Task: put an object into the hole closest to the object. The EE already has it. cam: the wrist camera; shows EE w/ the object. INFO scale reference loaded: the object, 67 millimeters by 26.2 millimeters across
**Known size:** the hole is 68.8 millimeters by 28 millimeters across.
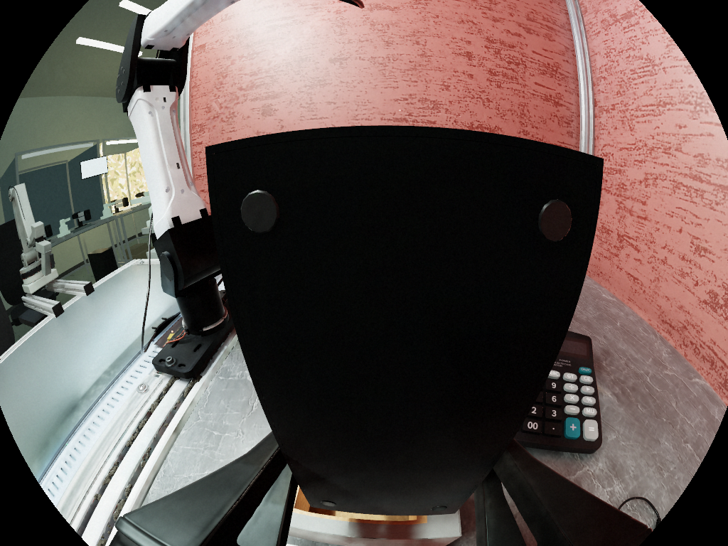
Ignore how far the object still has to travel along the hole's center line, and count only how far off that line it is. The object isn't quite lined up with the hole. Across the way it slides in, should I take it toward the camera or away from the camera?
away
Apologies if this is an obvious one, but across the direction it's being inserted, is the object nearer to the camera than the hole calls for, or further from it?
nearer
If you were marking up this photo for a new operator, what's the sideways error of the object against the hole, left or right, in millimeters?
Right, 15 mm
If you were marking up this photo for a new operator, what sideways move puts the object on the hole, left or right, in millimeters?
Left, 15 mm
